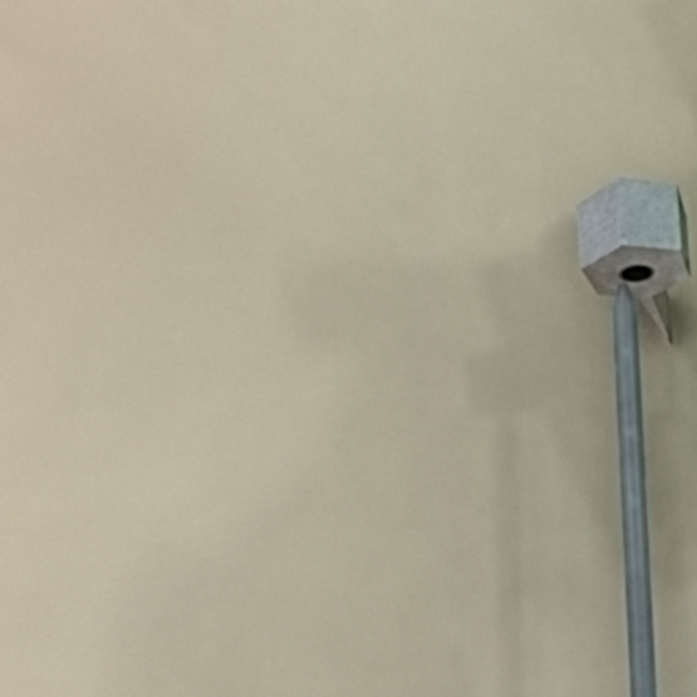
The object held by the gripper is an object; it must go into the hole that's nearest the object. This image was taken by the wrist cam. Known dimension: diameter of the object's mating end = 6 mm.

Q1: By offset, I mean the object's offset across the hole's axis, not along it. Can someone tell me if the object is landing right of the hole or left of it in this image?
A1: It's landing left of it.
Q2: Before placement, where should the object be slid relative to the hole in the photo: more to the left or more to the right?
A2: It should be slid more to the right.
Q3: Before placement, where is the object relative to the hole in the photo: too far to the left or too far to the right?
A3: It's too far to the left.
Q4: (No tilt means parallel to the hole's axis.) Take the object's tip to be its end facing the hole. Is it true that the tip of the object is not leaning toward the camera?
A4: Yes
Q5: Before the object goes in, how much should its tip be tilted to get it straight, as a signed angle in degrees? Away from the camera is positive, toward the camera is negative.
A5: -1.6°
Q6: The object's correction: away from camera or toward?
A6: Away from the camera.
